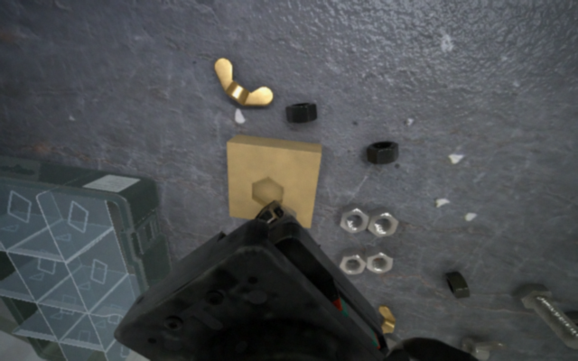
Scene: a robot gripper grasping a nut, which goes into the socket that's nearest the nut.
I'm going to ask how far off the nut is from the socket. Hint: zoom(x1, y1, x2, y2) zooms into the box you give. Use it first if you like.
zoom(220, 110, 350, 240)
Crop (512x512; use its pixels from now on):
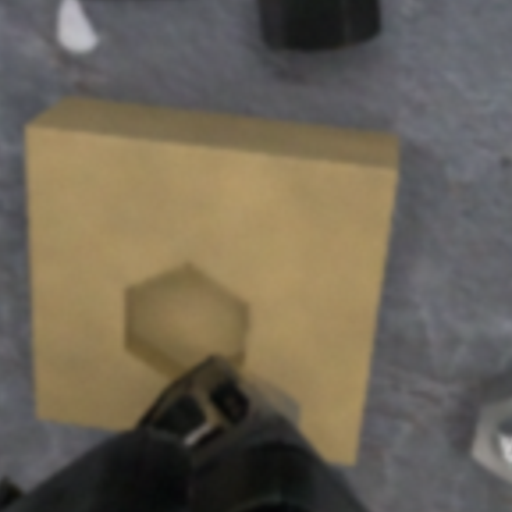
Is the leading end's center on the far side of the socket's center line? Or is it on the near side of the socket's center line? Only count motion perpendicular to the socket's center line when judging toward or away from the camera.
far side
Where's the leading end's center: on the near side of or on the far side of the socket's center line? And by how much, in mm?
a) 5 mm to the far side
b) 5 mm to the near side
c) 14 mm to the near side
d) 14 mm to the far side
a
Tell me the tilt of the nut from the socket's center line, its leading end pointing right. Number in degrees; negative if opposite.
0
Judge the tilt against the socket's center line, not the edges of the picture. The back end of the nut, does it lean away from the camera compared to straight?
Yes
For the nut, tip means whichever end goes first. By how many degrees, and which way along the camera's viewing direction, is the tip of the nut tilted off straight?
8° toward the camera
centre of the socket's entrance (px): (185, 327)
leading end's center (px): (242, 417)
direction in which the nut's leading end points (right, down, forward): [0.18, -0.53, 0.83]
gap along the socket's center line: 16 mm
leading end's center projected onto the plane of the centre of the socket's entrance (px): (254, 375)
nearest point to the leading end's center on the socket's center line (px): (167, 366)
